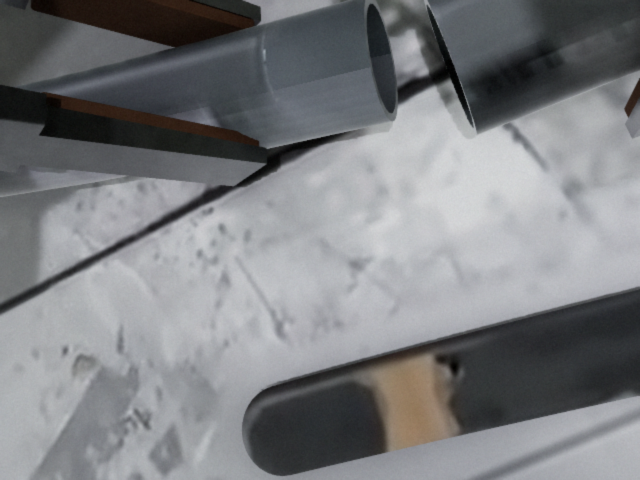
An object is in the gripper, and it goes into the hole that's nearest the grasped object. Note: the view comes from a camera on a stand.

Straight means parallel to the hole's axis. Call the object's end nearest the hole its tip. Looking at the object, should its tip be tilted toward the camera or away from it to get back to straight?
away

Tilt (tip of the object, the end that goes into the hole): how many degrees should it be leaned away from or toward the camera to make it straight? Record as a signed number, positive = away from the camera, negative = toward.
9°

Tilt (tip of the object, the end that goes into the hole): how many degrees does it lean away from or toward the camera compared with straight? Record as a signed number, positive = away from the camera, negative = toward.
-9°

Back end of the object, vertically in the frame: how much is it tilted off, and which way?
11°, up

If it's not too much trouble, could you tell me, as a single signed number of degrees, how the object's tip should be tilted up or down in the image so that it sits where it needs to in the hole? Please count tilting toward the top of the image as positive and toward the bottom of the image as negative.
+11°

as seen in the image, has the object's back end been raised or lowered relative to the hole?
it's been raised.

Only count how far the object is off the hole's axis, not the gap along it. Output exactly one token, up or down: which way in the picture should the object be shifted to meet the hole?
down

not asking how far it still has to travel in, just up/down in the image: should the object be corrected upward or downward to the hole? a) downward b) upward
a
